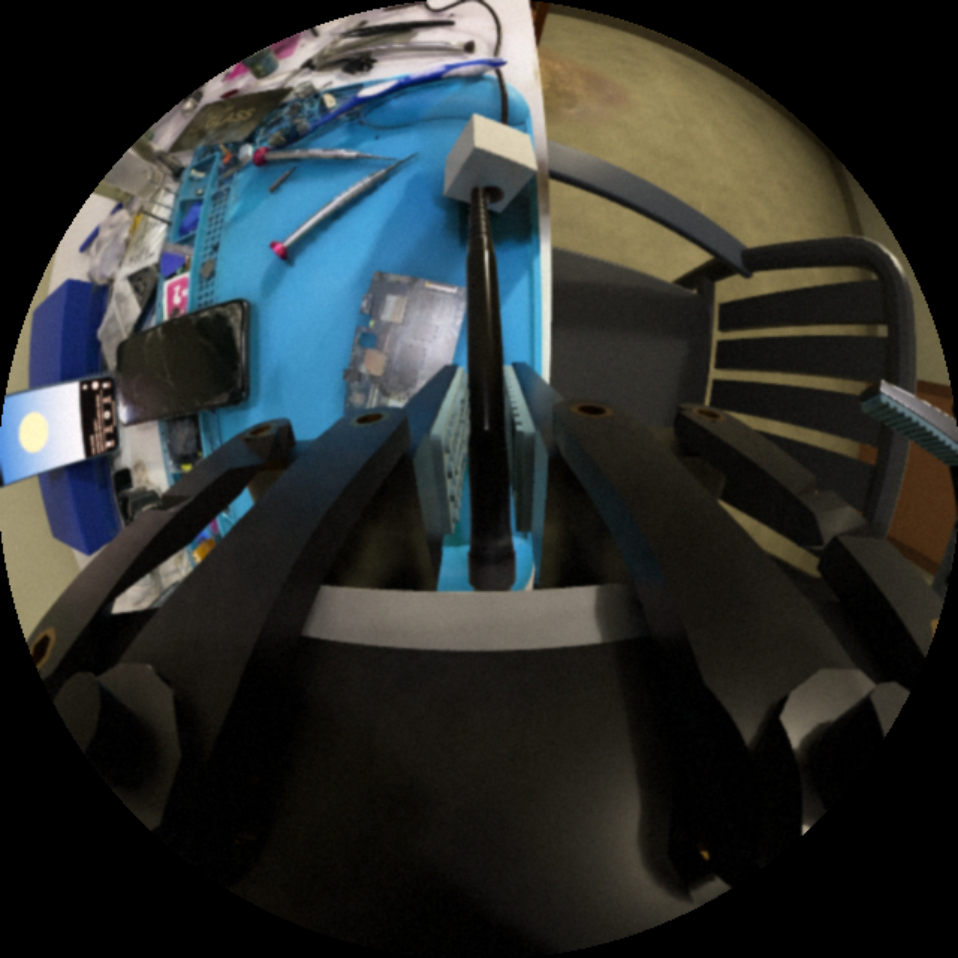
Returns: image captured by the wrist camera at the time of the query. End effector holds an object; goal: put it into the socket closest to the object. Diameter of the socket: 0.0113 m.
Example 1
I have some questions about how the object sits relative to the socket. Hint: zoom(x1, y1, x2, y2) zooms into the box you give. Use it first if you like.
zoom(390, 110, 540, 260)
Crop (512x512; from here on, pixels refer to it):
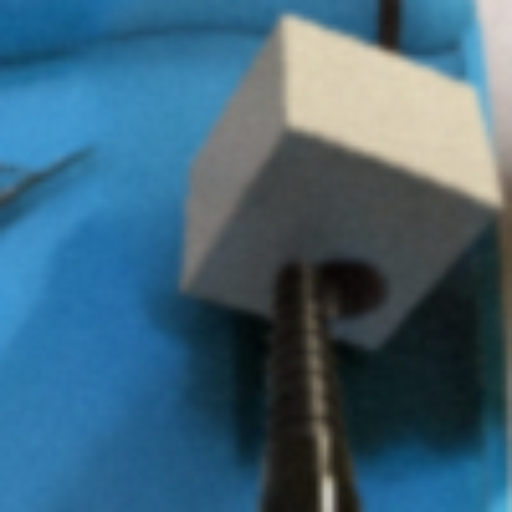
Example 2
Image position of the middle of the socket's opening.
[343, 289]
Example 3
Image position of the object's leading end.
[297, 273]
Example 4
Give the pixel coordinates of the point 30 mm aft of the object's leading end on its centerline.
[305, 426]
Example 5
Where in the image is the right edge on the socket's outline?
[384, 288]
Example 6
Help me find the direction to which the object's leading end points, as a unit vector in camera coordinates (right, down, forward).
[-0.03, -1.00, -0.03]
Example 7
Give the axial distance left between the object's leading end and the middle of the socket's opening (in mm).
3.5 mm
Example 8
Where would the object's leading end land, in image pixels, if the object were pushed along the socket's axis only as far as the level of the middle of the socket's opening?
[297, 258]
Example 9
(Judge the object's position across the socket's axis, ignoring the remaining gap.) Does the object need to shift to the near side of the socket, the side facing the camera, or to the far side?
far
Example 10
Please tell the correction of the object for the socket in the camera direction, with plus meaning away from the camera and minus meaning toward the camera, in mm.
+6.5 mm
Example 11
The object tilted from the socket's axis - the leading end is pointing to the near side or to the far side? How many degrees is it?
near side, 2°
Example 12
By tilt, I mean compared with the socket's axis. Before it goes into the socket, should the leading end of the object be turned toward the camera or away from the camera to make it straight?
away
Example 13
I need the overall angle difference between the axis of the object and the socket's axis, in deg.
3°
